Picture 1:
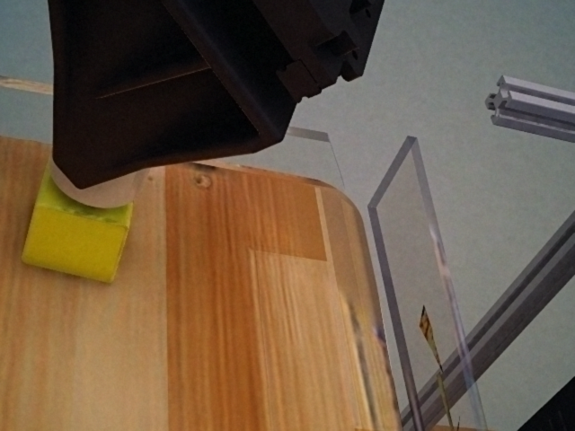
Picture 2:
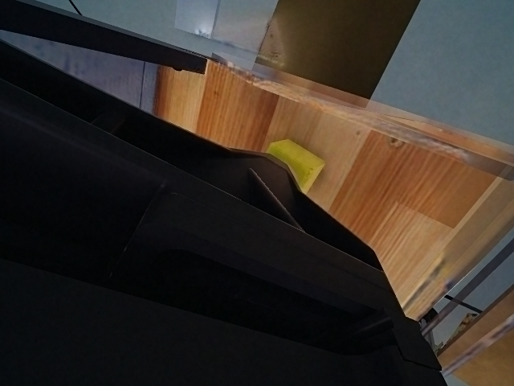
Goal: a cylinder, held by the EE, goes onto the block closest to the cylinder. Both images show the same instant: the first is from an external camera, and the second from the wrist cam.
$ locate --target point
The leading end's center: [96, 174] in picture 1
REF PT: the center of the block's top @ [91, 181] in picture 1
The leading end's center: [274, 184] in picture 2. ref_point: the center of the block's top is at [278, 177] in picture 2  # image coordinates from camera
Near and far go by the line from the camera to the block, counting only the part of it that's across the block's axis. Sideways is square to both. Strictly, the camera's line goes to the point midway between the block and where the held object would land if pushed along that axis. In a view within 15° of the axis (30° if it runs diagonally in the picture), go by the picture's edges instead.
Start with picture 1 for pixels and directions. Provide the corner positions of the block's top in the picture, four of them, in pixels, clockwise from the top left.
[54, 138], [140, 160], [130, 225], [37, 204]
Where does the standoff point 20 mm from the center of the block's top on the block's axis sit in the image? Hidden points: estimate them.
[104, 135]
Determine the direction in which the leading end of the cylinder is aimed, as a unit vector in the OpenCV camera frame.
[-0.37, 0.65, 0.66]
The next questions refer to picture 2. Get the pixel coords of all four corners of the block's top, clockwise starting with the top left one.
[269, 142], [312, 168], [287, 211], [250, 185]
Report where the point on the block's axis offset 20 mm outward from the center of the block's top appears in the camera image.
[263, 186]
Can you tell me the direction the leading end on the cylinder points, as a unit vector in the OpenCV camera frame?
[0.45, -0.27, 0.85]
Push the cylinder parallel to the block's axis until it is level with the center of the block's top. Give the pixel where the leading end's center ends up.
[278, 181]
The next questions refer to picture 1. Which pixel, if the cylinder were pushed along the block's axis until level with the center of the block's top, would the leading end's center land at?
[93, 186]
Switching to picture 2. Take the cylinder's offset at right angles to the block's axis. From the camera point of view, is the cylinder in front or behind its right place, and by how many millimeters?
Behind, 1.5 mm
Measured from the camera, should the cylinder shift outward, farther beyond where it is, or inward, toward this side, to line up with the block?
Inward
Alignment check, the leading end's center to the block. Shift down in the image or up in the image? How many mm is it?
Up, 1.9 mm
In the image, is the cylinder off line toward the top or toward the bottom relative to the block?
Toward the bottom
